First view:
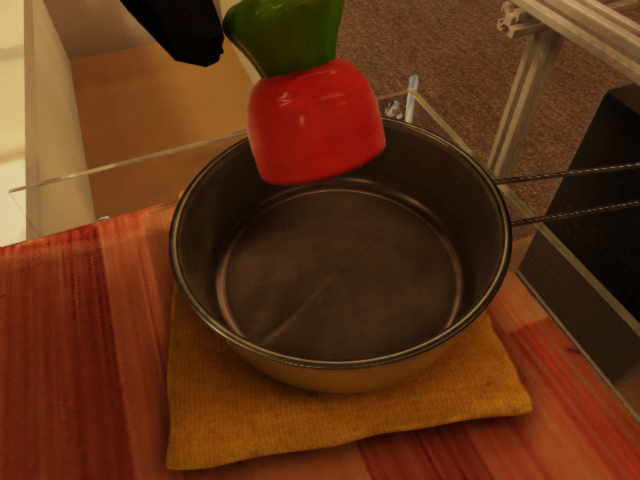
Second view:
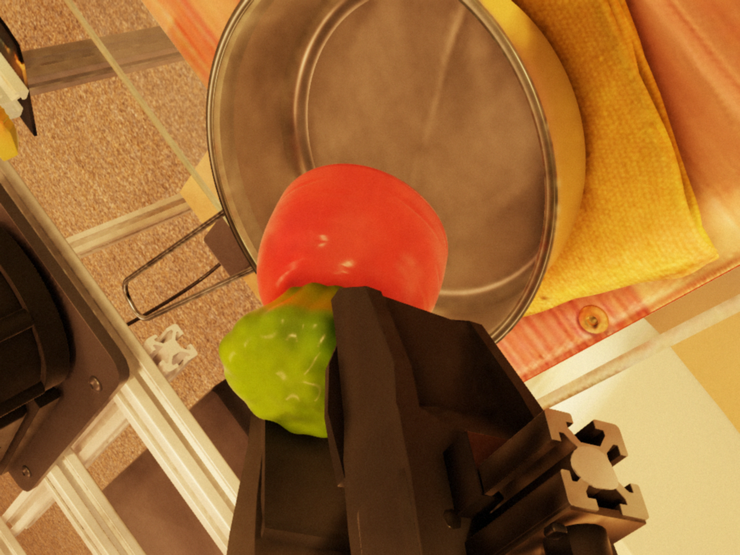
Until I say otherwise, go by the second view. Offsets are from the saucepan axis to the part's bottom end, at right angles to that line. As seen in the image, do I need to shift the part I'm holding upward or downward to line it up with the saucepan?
upward
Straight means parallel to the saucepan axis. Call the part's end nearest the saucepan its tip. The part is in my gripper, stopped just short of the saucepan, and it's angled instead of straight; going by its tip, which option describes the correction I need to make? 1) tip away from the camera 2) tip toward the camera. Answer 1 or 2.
2
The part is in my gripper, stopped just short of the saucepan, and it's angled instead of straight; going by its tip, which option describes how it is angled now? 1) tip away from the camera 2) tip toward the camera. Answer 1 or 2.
1
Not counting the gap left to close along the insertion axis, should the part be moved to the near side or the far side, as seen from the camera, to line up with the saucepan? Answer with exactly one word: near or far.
far
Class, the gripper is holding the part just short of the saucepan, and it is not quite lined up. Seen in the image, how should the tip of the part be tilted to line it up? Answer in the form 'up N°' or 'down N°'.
down 25°
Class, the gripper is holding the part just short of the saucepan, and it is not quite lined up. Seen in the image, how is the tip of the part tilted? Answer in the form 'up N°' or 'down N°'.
up 25°
